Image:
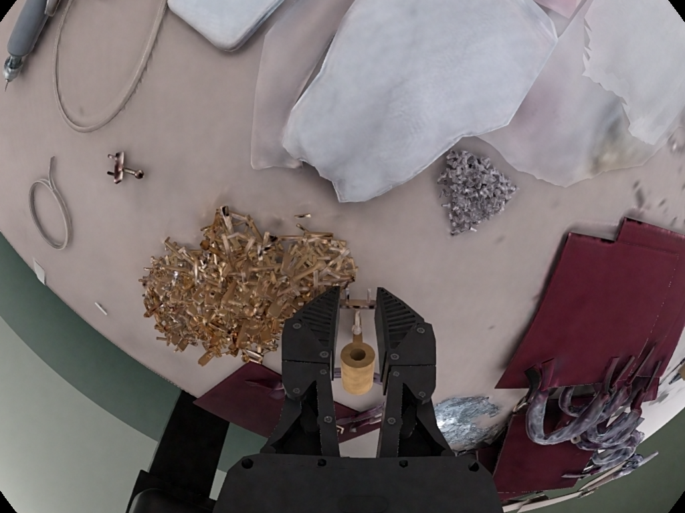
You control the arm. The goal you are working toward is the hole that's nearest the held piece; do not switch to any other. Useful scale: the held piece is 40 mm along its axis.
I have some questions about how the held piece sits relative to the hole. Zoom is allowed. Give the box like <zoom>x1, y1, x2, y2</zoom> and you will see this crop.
<zoom>300, 280, 400, 380</zoom>
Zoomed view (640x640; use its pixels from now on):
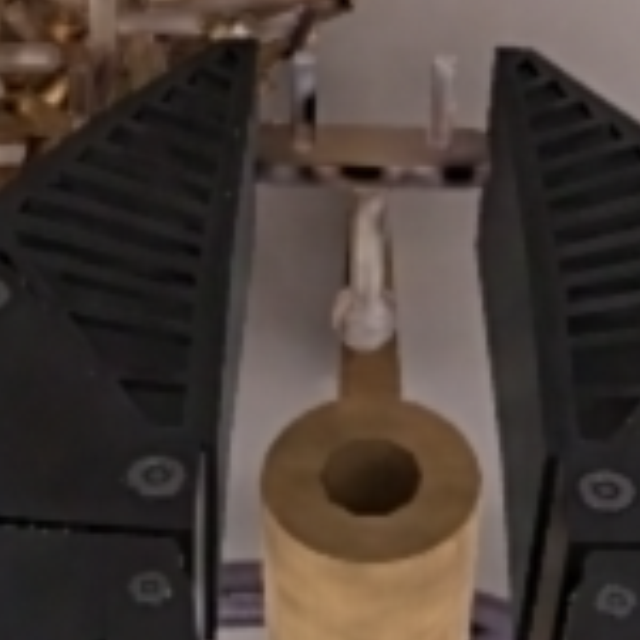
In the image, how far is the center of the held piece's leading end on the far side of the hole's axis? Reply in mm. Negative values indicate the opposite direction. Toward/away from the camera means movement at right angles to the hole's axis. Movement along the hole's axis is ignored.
+18.1
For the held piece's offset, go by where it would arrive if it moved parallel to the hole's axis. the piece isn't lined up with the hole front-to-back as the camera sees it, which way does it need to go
forward, toward the camera
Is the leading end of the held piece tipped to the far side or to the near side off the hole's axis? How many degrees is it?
near side, 6 degrees
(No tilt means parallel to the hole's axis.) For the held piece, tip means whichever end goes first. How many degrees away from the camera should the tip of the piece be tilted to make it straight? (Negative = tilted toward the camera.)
6°
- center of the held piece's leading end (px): (364, 340)
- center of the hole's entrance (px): (371, 476)
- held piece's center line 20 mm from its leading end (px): (369, 207)
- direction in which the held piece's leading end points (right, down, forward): [0.00, 0.90, 0.43]
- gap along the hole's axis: 3.5 mm
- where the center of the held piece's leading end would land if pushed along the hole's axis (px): (364, 360)
